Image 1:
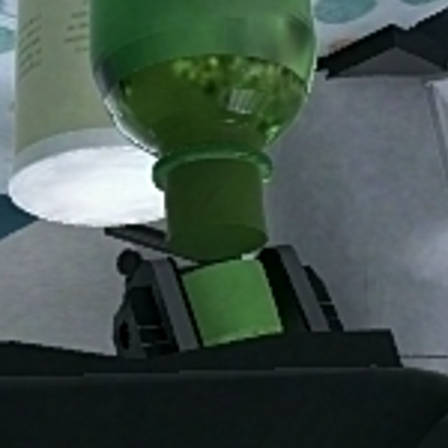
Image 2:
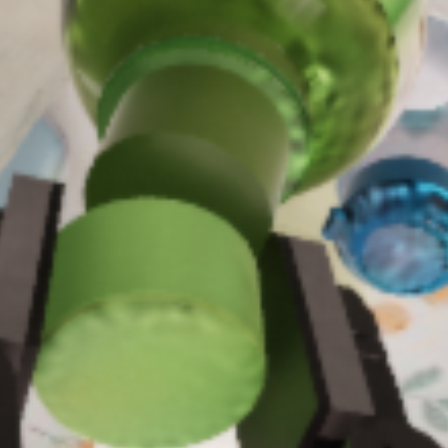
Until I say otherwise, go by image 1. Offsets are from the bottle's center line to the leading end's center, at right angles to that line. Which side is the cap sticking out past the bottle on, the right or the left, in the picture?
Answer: left

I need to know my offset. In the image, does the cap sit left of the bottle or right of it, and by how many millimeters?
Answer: Left of it, 3.1 mm

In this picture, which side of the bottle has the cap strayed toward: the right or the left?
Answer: It has strayed toward the left.

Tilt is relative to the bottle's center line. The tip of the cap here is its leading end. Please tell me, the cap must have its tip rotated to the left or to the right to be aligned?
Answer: To the right.

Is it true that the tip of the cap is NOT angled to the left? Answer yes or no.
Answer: no

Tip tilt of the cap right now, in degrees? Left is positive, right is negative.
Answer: +14°

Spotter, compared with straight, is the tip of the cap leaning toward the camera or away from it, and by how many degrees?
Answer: Toward the camera, 3°

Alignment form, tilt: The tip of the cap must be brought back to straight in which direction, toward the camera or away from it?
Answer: The tip must be brought back 3° away from the camera.

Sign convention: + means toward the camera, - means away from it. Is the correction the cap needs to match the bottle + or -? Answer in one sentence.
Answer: The correction is +.
